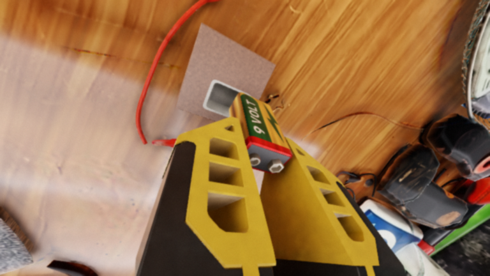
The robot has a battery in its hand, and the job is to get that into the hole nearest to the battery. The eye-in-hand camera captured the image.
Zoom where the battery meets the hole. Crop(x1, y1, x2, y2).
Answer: crop(200, 70, 340, 210)
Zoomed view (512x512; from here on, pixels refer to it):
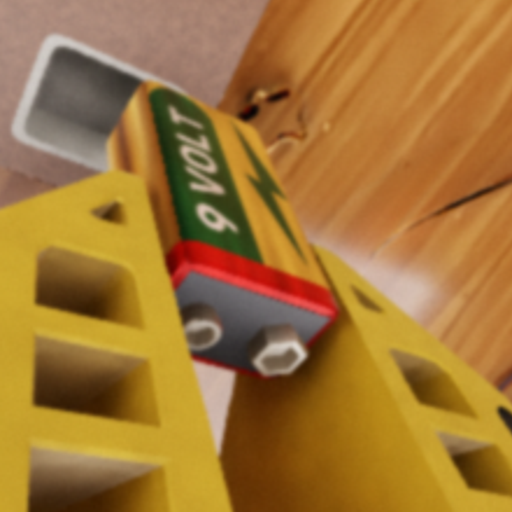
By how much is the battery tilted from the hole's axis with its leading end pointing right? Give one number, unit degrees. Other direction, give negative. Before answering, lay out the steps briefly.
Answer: Leading end at [182, 139]
30 mm back along its center line: [213, 248]
If it were straight, that would be at [242, 204]
The difference has a component of 24.2 px left
At about 6.73 px/mm, that's 24.2 / 6.73 = 3.6 mm
Its back end leans asin(3.6 / 30) = 7° that way, so its leading end points right
So: 7
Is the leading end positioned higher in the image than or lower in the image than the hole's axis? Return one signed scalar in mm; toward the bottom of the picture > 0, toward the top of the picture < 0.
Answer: -1.5
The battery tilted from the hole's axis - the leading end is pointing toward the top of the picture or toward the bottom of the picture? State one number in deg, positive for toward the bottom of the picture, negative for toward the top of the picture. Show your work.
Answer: Leading end at [182, 139]
30 mm back along its center line: [213, 248]
If it were straight, that would be at [242, 204]
The difference has a component of 44.5 px toward the bottom of the picture
At about 6.4 px/mm, that's 44.5 / 6.4 = 7.0 mm
Its back end leans asin(7.0 / 30) = 13° that way, so its leading end points toward the top of the picture
So: -13
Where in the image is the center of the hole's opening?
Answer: [102, 114]
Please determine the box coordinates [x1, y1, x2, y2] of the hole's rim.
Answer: [20, 41, 180, 179]
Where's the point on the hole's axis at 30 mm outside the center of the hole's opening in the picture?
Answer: [131, 162]
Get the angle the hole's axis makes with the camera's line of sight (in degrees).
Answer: 18 deg
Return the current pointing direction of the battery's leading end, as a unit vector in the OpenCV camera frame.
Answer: [-0.13, -0.65, 0.75]
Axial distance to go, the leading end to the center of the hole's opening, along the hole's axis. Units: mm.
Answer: 24.4 mm
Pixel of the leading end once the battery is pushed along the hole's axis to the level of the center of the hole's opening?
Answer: [150, 104]
